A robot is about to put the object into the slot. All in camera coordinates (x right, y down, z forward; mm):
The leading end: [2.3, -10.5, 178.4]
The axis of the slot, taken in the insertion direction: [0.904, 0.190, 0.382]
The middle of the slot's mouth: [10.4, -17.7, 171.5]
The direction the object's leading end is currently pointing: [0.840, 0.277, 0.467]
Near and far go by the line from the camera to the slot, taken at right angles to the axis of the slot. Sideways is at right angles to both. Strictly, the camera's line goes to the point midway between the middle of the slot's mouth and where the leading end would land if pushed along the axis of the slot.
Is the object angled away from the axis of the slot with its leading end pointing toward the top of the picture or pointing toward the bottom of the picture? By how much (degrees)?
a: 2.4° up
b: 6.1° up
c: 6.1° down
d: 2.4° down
c
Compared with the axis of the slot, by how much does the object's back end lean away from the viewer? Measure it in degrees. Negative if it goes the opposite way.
-4.9
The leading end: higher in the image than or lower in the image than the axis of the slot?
Lower
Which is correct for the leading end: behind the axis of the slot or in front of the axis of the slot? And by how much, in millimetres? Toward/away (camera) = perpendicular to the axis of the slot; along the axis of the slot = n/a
8.0 mm behind
